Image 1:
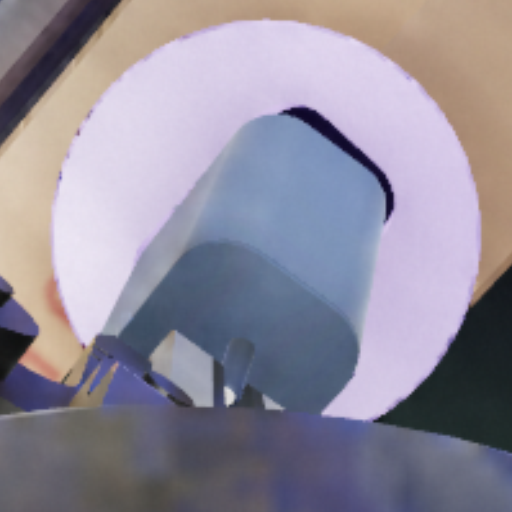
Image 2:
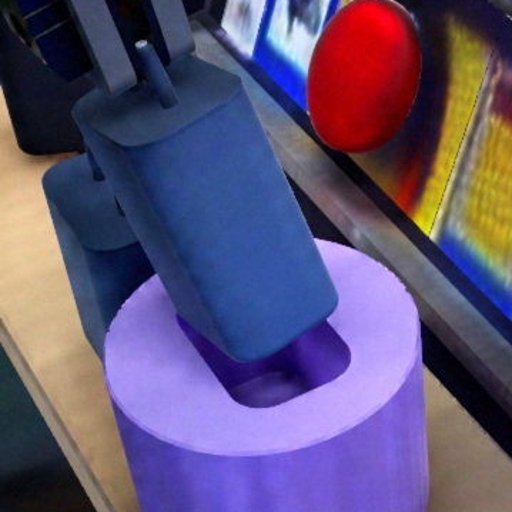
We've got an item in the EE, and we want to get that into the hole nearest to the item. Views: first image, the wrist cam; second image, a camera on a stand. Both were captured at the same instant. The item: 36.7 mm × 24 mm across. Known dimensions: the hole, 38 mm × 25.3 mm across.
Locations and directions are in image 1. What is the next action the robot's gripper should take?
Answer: Swing the item's tail end 3° right and 18° up in the image, pivoting on its leading end. Turn it 4° clockwise, as seen from its tail end. Then slide it straight in.
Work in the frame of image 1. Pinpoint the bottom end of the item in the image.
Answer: (258,240)
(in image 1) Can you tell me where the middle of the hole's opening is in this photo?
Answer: (261,239)
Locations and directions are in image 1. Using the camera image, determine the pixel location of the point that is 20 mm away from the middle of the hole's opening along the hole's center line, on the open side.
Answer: (248,248)
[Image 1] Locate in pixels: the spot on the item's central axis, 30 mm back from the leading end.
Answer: (226,329)
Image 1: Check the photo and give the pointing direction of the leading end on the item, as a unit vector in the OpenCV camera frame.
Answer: [0.18, -0.45, 0.88]
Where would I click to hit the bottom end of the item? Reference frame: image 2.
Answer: (258,308)
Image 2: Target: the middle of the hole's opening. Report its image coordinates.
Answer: (262,334)
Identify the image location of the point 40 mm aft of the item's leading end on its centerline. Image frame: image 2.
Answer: (172,132)
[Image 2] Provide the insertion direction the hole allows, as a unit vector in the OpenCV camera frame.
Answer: [0.02, 0.74, 0.67]
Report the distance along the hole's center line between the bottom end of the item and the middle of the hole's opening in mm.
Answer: 7.4 mm
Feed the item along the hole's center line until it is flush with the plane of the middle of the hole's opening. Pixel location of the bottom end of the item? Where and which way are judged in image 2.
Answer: (263,335)
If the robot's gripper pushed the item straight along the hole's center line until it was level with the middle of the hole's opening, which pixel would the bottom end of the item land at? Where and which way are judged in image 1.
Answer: (262,236)
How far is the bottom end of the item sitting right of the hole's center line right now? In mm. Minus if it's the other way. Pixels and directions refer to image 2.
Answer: +0.2
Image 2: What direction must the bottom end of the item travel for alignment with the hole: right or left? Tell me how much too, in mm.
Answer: Left, 0.2 mm
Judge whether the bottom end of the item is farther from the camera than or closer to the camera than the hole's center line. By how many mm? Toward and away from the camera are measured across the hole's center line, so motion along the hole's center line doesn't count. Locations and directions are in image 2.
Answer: Closer, 0.3 mm
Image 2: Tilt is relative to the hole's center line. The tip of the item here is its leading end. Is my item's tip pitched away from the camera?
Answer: No.
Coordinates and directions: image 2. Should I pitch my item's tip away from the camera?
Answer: Yes.
